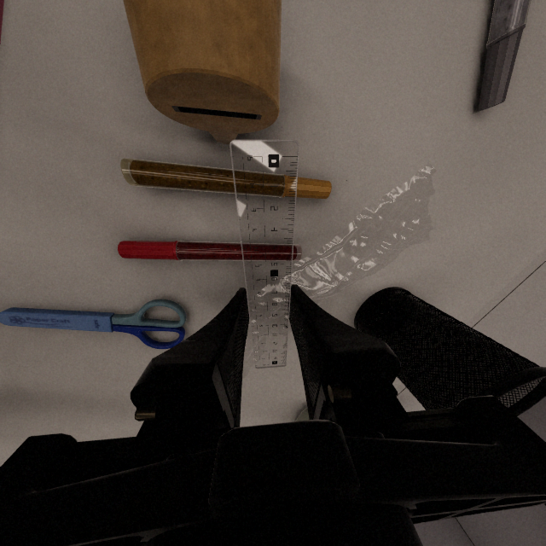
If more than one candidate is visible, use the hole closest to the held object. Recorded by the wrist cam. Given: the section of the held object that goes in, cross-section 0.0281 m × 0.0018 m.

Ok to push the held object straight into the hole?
Not yet. Tilt the held object's back end 5° toward the viewer, pivoting on its leading end. Twist it 7° clockwise, as seen from its back end. Move the held object 17.7 mm to the left and 11.2 mm away from the viewer. Then slide it straight in.
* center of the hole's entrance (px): [219, 113]
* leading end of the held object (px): [264, 139]
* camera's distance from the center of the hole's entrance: 9.7 cm
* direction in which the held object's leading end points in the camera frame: [-0.01, -0.86, -0.51]
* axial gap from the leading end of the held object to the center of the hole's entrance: 10.7 mm
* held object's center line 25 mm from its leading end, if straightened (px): [265, 207]
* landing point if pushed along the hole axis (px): [264, 103]
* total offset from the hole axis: 20.9 mm
